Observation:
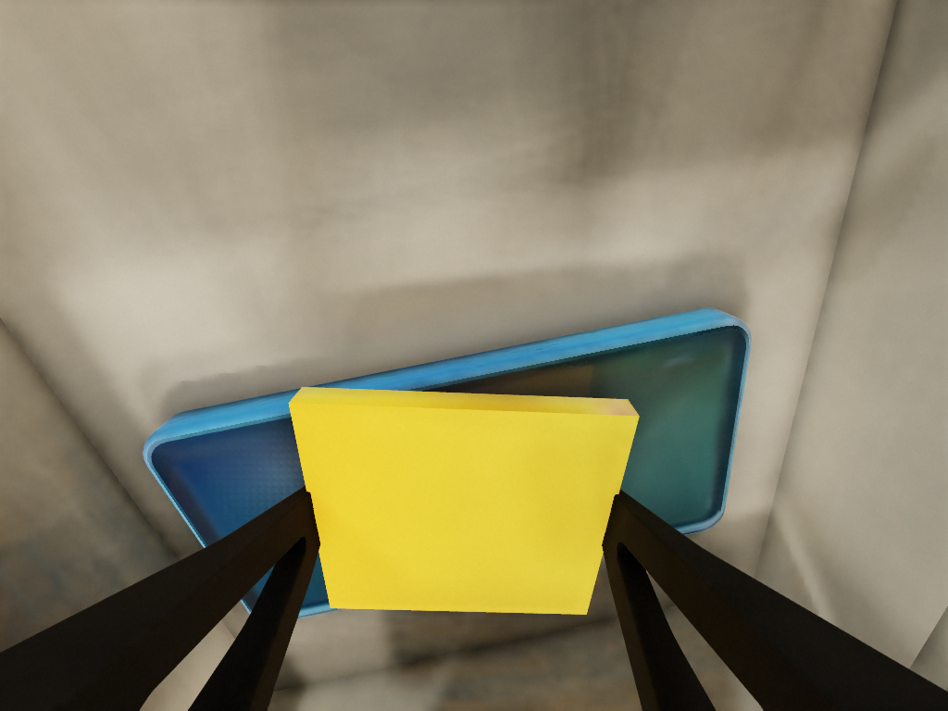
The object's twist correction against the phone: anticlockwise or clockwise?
The twist correction is anticlockwise.
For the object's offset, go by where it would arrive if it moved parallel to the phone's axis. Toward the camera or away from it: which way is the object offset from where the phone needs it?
Toward
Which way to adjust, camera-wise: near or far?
Far.
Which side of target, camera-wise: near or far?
Near.
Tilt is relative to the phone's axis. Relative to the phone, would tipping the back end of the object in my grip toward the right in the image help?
Yes
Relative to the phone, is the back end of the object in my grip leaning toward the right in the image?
No
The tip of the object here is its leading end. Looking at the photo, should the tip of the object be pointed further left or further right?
It should be pointed further left.
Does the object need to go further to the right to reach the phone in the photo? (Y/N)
Y
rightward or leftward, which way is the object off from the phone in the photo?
leftward
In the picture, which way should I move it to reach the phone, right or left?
right
